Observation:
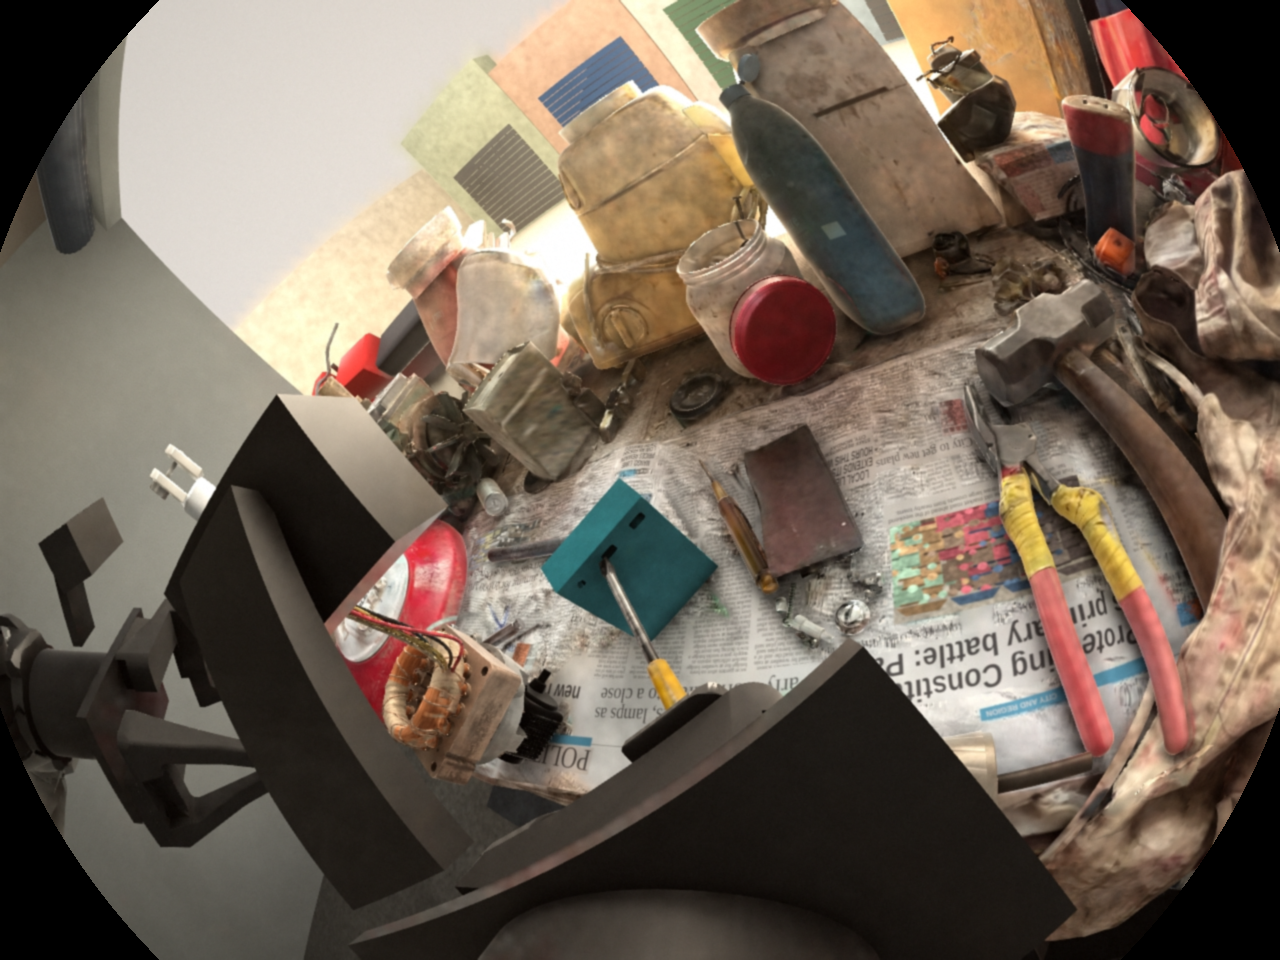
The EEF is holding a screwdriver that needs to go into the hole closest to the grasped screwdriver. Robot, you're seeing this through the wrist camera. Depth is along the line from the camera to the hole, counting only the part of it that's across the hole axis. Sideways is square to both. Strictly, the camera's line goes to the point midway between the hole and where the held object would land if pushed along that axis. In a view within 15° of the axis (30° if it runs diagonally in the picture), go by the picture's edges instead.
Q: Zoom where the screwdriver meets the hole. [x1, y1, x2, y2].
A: [560, 520, 660, 620]
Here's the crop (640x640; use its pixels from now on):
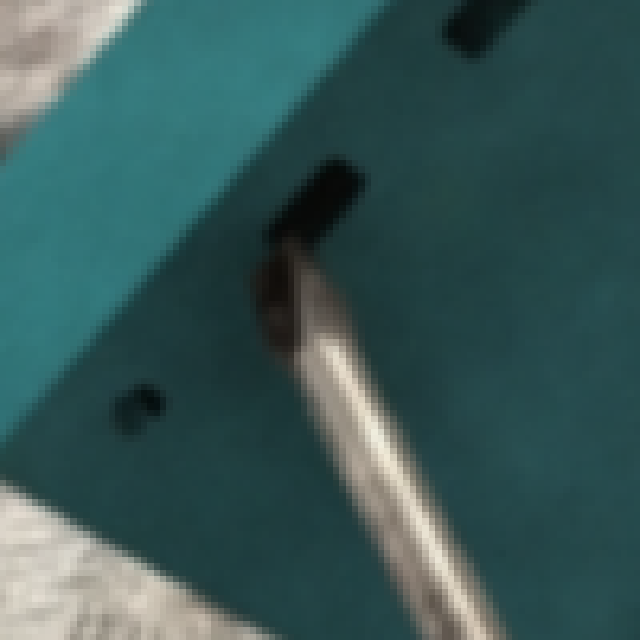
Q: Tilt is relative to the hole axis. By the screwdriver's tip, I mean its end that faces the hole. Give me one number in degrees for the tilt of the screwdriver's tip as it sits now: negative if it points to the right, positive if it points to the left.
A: -7°
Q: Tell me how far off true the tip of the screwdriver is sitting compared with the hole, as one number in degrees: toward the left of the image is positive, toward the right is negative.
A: -7°
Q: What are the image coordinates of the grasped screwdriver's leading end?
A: (271, 256)
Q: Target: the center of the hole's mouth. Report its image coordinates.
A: (314, 210)
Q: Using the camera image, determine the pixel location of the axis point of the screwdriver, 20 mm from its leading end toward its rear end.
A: (357, 409)
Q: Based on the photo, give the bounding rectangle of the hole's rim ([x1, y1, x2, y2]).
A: [255, 152, 372, 268]
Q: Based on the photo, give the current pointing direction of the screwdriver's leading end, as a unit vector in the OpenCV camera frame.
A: [-0.37, -0.43, 0.82]
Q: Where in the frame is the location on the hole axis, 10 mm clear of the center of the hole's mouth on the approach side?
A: (370, 273)
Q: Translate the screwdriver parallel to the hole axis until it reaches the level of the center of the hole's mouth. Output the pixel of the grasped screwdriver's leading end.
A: (261, 244)
